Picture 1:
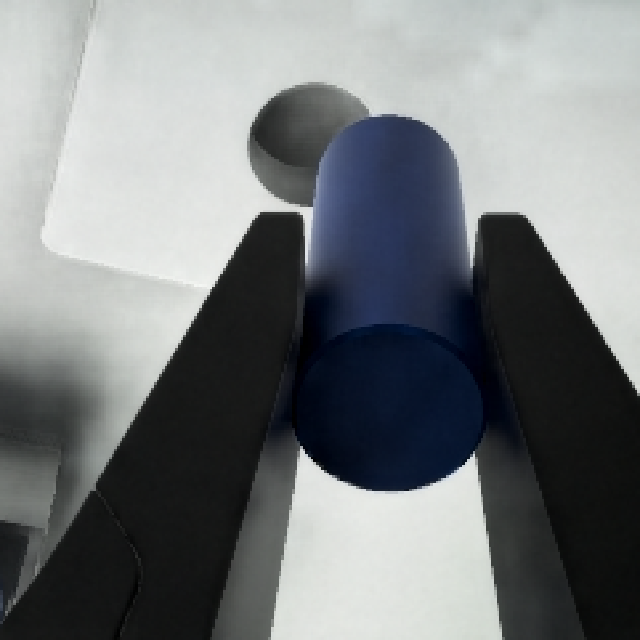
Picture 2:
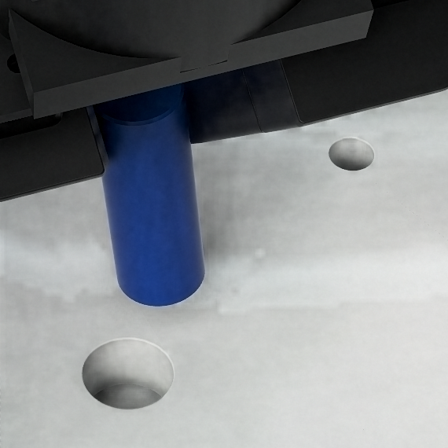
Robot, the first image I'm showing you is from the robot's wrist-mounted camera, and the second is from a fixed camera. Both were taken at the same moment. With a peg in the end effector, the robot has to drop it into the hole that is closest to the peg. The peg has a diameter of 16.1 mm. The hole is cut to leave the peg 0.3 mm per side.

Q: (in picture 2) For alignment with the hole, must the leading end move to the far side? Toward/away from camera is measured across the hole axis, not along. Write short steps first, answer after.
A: Picture 2: leading end at [161, 273], hole at [128, 372]
Picture 1: leading end at [388, 180], hole at [314, 146]
Let g be the gap along the axis, d the offset away from picture 2's camera, and s the offset to the right in picture 2
s ≈ 5.6 mm
In picture 2 it looks 18.2 mm out along the axis: 0.63 g + 0.77 d - 0.01 s = 18.2
In picture 1 it looks 5.2 mm out along the axis: 0.36 g - 0.84 d + 0.4 s = 5.2
Solving: g = 21.8 mm, d = 5.8 mm
So: no
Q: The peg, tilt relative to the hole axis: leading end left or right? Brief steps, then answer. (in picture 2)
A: Leading end at [161, 273]
30 mm back along its center line: [146, 164]
If it were straight, that would be at [164, 159]
The difference has a component of 18.0 px left
At about 5.77 px/mm, that's 18.0 / 5.77 = 3.1 mm
Its tail end leans asin(3.1 / 30) = 6° that way, so its leading end points right
So: right
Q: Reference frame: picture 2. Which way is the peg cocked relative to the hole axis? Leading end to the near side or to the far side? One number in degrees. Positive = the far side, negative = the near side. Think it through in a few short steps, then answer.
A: If it were straight, the peg would be seen about 41° from end-on
It's seen about 40° from end-on
Its tail end leans 41 - 40 = 1° to the near side, so its leading end points to the far side
So: 1
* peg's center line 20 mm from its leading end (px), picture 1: [388, 257]
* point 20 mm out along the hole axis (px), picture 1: [325, 208]
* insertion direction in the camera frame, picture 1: [-0.05, -0.43, 0.90]
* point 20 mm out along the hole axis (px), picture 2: [129, 303]
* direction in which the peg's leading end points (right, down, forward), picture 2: [0.02, 0.64, 0.77]
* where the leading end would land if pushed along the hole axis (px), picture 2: [158, 349]
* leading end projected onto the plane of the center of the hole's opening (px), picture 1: [369, 115]
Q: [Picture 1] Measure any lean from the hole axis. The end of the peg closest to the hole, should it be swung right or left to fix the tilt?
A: It should be swung left.
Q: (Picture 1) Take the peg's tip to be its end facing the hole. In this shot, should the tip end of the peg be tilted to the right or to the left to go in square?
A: It should be tilted to the left.
